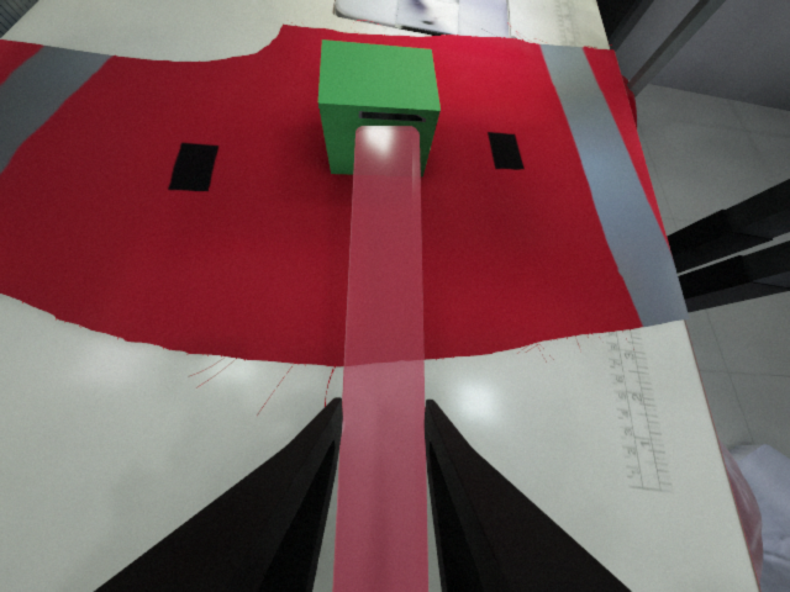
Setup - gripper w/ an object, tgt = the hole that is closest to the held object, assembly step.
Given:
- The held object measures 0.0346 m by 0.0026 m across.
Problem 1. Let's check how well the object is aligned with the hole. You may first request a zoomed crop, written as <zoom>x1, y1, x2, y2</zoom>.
<zoom>240, 20, 580, 360</zoom>
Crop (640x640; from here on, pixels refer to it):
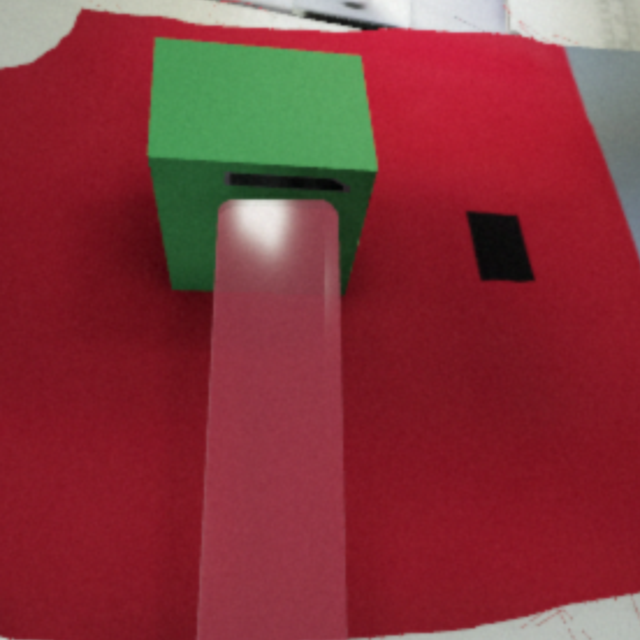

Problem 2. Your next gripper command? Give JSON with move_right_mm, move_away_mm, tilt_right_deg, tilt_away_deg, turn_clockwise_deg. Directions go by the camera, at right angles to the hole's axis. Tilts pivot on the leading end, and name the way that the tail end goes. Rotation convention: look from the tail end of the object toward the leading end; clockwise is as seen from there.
{"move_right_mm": 3.2, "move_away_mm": 4.2, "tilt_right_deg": 3, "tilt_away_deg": -5, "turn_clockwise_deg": 6}

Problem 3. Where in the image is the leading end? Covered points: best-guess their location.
(278, 203)

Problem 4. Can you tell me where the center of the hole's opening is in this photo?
(288, 182)

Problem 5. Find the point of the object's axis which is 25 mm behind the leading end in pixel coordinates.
(277, 276)

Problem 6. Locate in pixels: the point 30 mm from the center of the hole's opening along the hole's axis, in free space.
(293, 257)

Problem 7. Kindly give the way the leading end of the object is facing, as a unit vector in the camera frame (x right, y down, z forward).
[0.01, -0.97, 0.23]

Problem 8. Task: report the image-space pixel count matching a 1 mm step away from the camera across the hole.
3.2

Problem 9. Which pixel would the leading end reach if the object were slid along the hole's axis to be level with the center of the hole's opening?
(276, 169)
